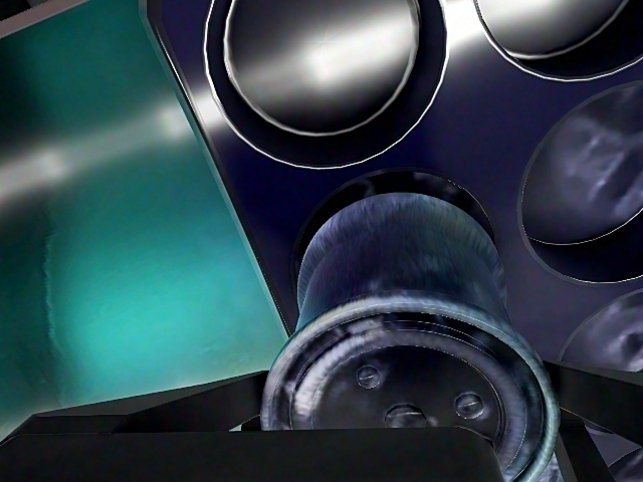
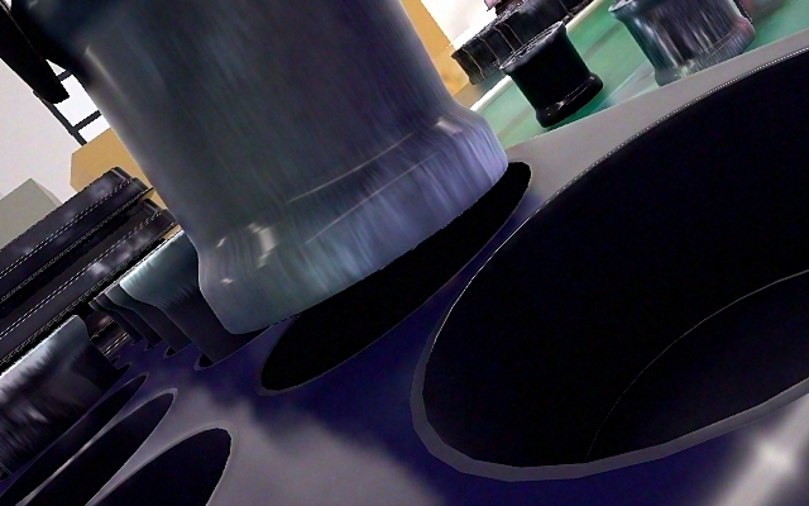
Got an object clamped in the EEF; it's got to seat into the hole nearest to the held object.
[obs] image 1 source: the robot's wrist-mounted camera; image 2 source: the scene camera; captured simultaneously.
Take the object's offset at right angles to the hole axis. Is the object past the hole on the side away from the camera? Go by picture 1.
Yes
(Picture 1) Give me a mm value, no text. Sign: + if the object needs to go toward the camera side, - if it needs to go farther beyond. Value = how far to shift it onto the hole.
3.5
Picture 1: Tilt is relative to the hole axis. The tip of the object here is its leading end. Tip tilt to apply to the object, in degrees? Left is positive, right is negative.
+8°
